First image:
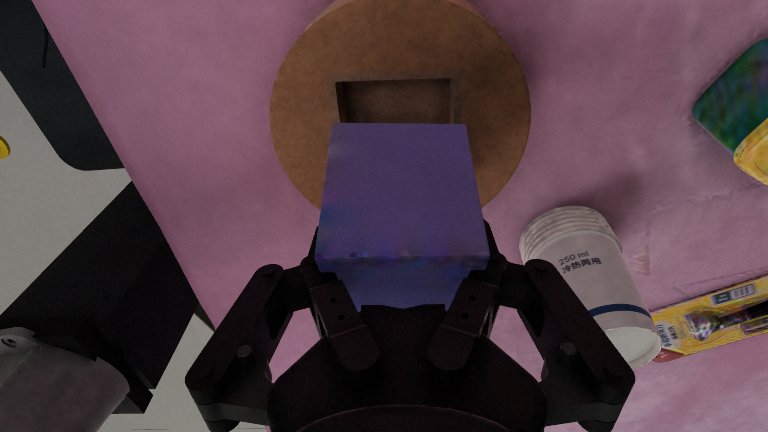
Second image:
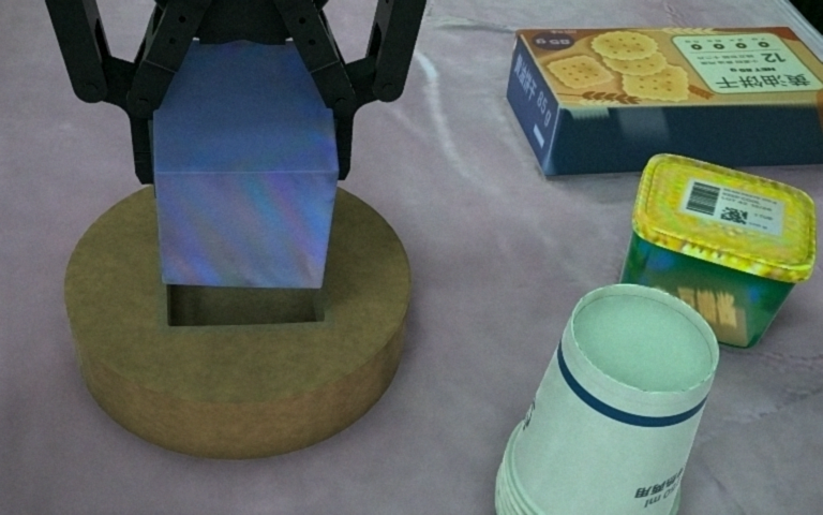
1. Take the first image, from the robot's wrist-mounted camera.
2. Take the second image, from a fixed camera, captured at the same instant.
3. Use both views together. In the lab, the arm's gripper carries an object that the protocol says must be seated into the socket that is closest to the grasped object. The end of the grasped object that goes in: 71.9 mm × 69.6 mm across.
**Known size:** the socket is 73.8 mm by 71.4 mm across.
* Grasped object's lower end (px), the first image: x=399, y=172
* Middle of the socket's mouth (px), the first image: x=398, y=138
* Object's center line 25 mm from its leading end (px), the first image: x=399, y=206
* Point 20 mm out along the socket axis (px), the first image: x=398, y=154
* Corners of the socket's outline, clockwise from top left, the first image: x=334, y=81, x=459, y=77, x=451, y=186, x=347, y=188
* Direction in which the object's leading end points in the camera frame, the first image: [0.01, -0.80, 0.60]
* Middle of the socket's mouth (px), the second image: x=242, y=269
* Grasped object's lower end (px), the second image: x=242, y=219
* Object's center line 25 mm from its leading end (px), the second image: x=242, y=186
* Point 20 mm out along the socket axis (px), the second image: x=241, y=237
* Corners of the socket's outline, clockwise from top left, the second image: x=167, y=221, x=310, y=216, x=324, y=321, x=163, y=329
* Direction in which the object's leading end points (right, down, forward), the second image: [-0.15, 0.54, 0.83]
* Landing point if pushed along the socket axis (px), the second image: x=244, y=274
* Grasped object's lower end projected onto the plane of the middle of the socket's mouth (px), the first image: x=399, y=144
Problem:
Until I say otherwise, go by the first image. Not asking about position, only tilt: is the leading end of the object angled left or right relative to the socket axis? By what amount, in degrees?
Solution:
Left, 1°
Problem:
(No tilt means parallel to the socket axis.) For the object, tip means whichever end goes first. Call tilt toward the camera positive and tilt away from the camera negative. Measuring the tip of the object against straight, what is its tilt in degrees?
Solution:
+15°
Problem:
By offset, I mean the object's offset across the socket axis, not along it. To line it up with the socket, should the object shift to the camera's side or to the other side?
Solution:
the camera's side
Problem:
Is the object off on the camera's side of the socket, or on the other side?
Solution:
the other side
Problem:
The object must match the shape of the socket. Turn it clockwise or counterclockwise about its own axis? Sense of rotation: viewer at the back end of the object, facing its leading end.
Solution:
Counterclockwise
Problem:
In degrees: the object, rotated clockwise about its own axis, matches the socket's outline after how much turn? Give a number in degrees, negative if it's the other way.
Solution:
-3
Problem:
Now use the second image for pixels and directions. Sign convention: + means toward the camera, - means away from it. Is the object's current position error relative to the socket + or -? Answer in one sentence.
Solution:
The error is +.
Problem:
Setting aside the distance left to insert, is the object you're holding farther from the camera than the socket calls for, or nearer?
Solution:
Nearer
